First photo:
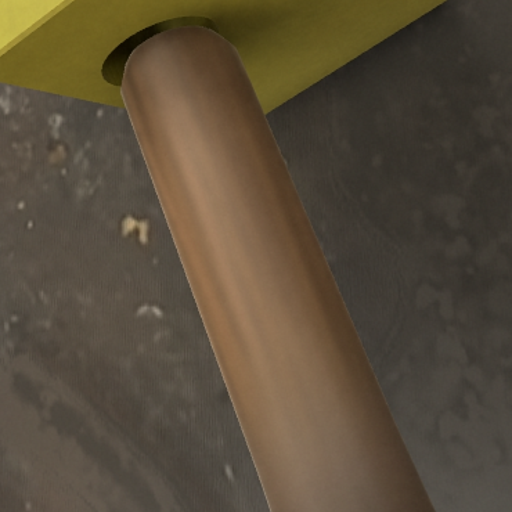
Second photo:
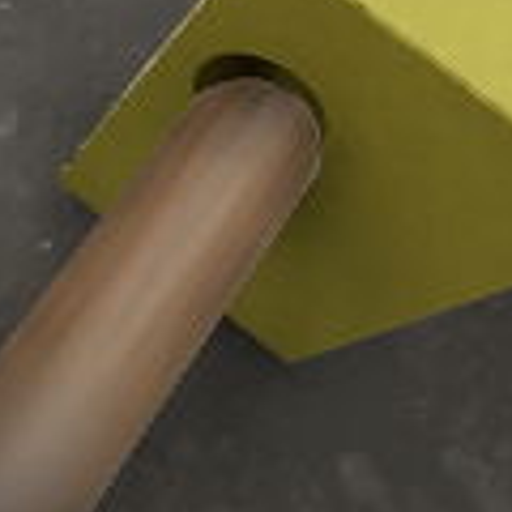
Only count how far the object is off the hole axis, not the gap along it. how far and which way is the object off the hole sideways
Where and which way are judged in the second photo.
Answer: 2.2 mm right
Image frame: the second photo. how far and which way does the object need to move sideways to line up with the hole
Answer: 2.2 mm left
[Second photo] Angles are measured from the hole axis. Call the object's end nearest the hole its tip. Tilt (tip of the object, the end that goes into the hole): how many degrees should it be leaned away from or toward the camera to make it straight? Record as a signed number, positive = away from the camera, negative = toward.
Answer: -5°
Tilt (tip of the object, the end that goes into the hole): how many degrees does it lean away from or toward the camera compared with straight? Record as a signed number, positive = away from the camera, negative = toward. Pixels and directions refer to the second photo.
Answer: 5°
